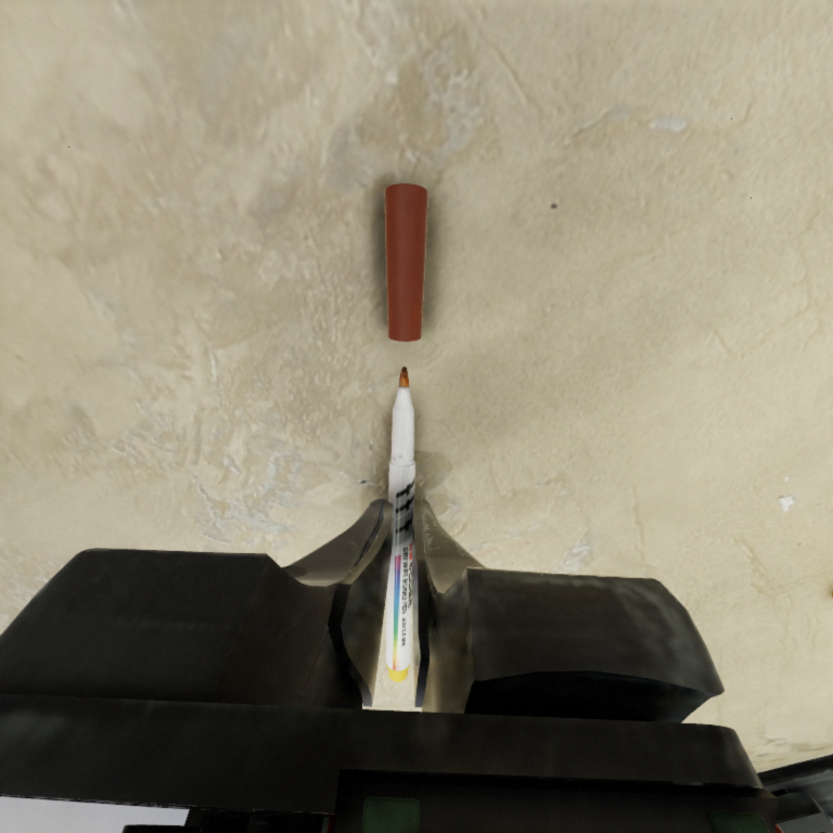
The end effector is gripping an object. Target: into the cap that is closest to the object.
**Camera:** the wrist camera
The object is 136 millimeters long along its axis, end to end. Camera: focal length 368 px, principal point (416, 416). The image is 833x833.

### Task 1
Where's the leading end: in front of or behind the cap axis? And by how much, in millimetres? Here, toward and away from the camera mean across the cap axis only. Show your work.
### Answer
Leading end at (404, 366), cap at (404, 337)
Gap along the axis ≈ 12.9 mm
Pushed straight in, it lands at (404, 330)
Its miss has a component of 6.7 px away from the viewer
Scale that way ≈ 0.78 px/mm
Offset = 6.7 / 0.78 = 8.6 mm
So: behind, 8.6 mm

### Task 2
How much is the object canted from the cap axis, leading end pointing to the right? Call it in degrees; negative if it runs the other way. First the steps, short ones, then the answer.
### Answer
Leading end at (404, 366)
50 mm back along its center line: (401, 494)
If it were straight, that would be at (403, 478)
The difference has a component of 1.2 px to the left
At about 2.46 px/mm, that's 1.2 / 2.46 = 0.5 mm
Its tail end leans asin(0.5 / 50) = 1° that way, so its leading end points to the right
So: +1

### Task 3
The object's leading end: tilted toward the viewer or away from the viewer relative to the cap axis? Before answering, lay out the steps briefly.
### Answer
Leading end at (404, 366)
50 mm back along its center line: (401, 494)
If it were straight, that would be at (403, 478)
The difference has a component of 18.6 px toward the viewer
At about 1.55 px/mm, that's 18.6 / 1.55 = 12.0 mm
Its tail end leans asin(12.0 / 50) = 14° that way, so its leading end points away from the viewer
So: away

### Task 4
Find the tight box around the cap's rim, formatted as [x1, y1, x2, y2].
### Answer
[390, 333, 419, 341]

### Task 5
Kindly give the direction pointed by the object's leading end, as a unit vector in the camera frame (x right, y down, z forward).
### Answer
[0.03, -0.97, -0.23]

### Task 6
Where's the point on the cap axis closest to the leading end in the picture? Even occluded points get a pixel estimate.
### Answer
(404, 374)
